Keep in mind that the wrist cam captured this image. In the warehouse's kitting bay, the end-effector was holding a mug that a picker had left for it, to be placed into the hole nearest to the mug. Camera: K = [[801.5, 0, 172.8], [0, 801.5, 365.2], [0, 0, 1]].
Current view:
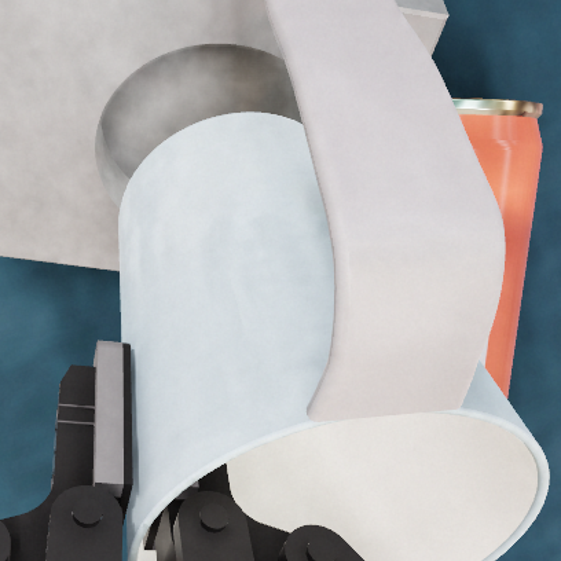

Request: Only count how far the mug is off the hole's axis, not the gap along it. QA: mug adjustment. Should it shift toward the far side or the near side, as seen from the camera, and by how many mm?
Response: Near side, 9.5 mm
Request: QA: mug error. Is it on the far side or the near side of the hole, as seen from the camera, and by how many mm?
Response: Far side, 9.5 mm
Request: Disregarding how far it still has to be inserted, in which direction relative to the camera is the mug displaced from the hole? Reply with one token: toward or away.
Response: away
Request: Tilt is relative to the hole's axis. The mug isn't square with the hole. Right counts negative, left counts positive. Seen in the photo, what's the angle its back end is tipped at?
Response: -10.3°
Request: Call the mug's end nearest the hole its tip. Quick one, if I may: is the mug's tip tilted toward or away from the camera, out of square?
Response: Away
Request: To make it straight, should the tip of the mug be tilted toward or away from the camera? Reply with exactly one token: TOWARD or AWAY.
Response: TOWARD
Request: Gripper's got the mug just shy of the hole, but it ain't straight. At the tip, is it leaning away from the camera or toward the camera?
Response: Away
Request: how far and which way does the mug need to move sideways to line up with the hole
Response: 4.4 mm left
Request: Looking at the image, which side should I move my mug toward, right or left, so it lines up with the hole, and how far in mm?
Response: Left, 4.4 mm
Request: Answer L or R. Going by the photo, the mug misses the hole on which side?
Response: R
